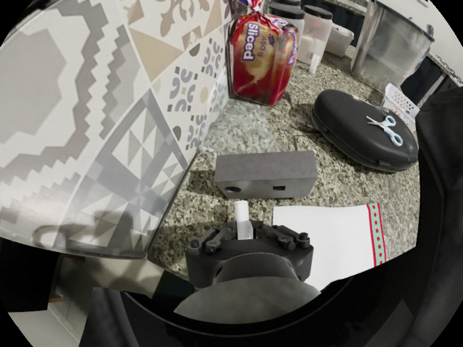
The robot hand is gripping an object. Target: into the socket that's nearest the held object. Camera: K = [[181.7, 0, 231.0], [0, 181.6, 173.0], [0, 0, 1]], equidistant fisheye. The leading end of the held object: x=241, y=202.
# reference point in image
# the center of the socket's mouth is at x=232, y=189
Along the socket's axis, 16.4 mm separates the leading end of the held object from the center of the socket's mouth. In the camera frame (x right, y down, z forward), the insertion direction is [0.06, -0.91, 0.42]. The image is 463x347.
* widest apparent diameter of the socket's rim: 17 px
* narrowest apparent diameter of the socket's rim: 6 px
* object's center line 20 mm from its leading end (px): x=242, y=217
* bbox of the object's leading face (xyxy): [234, 200, 247, 204]
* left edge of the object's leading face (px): x=234, y=202
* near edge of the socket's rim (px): x=232, y=186
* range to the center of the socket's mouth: 24.3 cm
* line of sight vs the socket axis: 70 degrees
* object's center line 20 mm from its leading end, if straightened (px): x=240, y=217
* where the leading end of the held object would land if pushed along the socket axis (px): x=241, y=190
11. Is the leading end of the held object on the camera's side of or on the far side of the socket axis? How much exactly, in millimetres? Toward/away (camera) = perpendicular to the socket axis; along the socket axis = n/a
Unclear from this view: somewhere between 4.0 mm to the camera's side and 13.0 mm to the far side. I'd look again from closer, or from another side.
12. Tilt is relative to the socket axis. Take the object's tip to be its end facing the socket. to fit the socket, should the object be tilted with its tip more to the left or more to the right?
right
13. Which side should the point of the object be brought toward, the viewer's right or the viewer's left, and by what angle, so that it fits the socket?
The viewer's right, 7°
